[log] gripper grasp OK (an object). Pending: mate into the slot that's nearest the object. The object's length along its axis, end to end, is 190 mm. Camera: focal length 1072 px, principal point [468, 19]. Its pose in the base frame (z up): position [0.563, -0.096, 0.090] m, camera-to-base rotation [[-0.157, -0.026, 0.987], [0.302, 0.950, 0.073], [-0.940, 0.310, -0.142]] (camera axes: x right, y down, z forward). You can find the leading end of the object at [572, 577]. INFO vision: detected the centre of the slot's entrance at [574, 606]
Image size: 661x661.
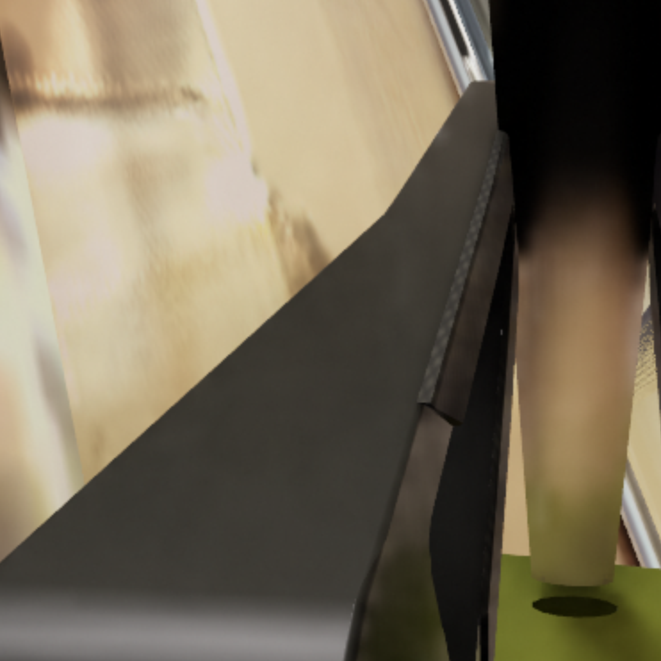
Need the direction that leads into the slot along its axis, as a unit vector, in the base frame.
[0.76, 0.65, 0.00]
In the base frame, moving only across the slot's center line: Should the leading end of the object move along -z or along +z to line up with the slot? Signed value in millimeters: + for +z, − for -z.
1
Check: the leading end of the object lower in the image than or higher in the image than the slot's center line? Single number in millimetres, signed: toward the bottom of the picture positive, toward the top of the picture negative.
-5
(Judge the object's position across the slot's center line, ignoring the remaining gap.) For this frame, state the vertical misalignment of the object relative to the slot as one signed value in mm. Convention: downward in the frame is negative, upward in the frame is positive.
+5 mm
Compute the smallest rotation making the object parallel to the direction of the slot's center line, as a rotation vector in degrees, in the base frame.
[-2, 2, -5]
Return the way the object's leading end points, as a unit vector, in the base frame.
[0.69, 0.72, 0.05]
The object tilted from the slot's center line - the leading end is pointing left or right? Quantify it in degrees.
1° left
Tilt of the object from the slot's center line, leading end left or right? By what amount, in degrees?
1° left
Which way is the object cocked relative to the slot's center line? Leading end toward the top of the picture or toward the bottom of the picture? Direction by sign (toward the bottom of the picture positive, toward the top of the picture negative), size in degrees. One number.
6
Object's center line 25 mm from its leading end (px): [572, 536]
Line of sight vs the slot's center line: 8°
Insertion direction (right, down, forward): [0.08, 0.60, 0.80]
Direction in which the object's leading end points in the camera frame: [0.07, 0.68, 0.73]
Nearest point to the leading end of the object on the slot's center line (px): [574, 603]
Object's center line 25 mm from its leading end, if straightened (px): [572, 552]
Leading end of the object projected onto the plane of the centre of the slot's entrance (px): [572, 581]
